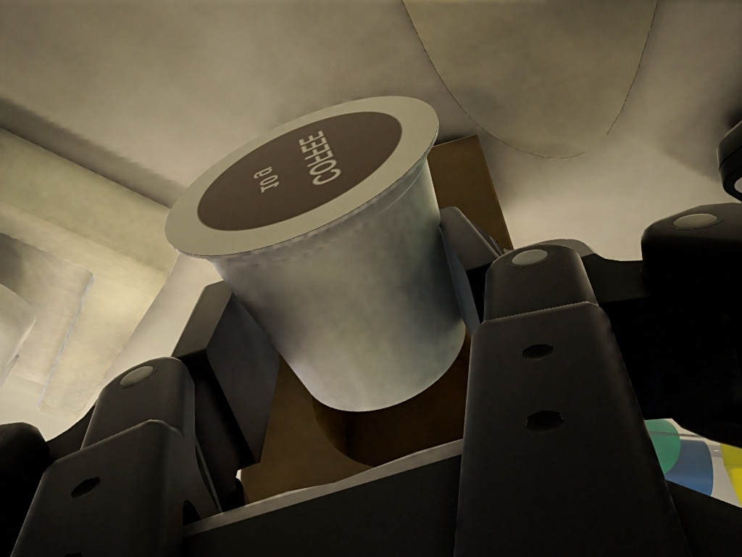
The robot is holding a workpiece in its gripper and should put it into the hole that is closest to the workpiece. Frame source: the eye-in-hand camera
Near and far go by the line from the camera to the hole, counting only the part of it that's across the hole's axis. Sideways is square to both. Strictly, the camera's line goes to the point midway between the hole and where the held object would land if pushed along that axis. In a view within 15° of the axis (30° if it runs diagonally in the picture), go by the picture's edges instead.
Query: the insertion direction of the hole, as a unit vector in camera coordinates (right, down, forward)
[0.27, 0.60, 0.76]
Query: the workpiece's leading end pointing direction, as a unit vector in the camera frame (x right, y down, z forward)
[0.35, 0.77, 0.54]
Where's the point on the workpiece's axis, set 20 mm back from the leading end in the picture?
(349, 273)
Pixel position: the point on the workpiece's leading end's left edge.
(305, 383)
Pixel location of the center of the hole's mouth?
(398, 377)
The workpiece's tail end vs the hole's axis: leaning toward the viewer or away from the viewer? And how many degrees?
16° away
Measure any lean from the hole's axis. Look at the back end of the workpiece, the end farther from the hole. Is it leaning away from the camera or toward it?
Away
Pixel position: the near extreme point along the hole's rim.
(438, 456)
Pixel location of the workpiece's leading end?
(383, 345)
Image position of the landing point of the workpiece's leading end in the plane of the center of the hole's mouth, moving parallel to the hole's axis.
(398, 376)
